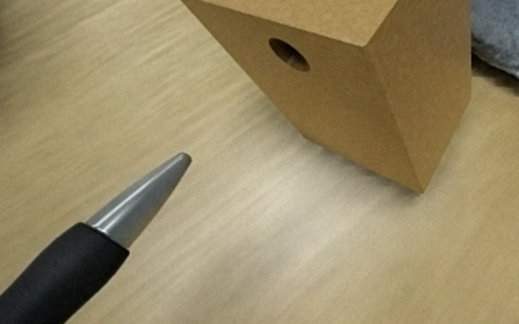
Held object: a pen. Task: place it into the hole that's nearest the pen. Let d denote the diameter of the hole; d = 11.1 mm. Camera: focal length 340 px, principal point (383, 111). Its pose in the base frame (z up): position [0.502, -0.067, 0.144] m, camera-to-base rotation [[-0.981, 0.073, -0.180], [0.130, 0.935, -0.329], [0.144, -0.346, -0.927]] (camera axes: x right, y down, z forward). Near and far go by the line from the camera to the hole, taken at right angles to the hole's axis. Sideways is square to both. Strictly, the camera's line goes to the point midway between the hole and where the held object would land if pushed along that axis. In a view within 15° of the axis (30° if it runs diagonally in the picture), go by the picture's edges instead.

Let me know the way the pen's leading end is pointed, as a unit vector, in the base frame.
[-0.56, -0.78, -0.27]
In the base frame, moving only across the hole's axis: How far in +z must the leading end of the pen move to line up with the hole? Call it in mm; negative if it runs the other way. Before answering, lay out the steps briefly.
Move right ≈ 3.0 mm, along [-0.73, 0.55, -0.40]
Move away from the camera ≈ -0.4 mm, along [0.32, -0.24, -0.92]
z: 3.0 × -0.4 + -0.4 × -0.92 = -0.8 mm
=> -0.8
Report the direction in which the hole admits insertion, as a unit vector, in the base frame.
[-0.60, -0.80, 0.00]
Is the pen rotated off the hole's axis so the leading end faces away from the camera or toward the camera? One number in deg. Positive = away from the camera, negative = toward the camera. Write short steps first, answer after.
If it were straight, the pen would be seen about 91° from end-on
It's seen about 76° from end-on
Its tail end leans 91 - 76 = 15° toward the camera, so its leading end points away from the camera
=> 15
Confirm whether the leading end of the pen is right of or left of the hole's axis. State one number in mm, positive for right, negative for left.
-3.0
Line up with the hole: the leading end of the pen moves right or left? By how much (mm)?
Right, 3.0 mm
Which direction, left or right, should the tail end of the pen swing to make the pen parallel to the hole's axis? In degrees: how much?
Right, 5°
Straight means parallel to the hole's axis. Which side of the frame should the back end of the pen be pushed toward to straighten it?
Right
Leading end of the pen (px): (187, 155)
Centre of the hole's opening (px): (289, 55)
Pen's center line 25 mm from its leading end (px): (60, 282)
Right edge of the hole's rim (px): (308, 71)
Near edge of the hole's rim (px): (295, 49)
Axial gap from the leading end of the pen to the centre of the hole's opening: 29.3 mm
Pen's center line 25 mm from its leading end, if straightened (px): (82, 280)
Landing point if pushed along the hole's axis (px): (278, 47)
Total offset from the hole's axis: 3.1 mm
